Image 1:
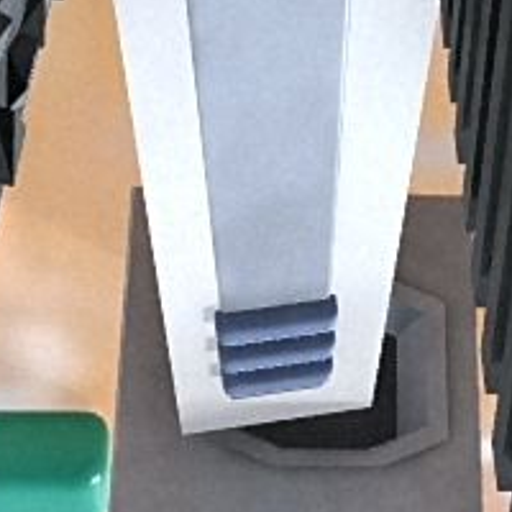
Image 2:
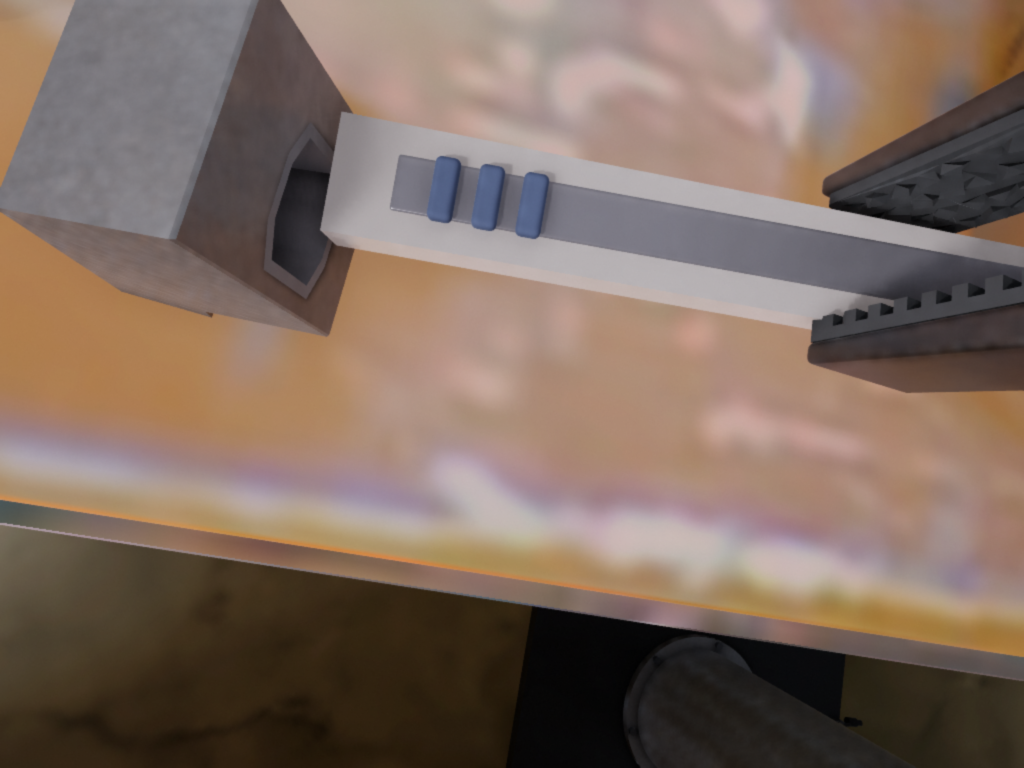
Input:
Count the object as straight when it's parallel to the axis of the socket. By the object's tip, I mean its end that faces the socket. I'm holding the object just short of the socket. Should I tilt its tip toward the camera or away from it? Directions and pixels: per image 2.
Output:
Away from the camera.
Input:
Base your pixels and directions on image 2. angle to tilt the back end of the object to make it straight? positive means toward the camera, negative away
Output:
+12°
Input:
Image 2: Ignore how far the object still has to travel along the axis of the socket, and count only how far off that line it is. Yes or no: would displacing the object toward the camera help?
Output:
Yes
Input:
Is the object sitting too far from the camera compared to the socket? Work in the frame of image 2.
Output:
Yes
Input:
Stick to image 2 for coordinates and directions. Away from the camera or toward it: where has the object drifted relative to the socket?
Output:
Away from it
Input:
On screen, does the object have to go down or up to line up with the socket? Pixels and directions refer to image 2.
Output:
Down
